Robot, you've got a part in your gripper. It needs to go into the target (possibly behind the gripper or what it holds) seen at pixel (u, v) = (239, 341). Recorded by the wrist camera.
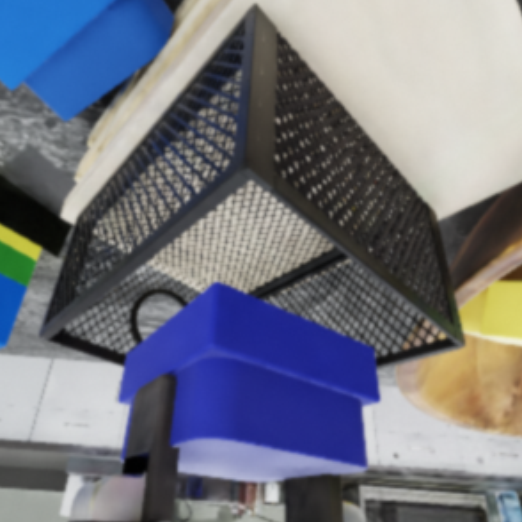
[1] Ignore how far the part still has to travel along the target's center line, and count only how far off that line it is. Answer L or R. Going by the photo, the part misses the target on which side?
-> R
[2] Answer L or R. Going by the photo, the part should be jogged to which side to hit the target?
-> L
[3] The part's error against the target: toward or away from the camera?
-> Away
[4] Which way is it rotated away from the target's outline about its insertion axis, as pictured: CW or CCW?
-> CCW
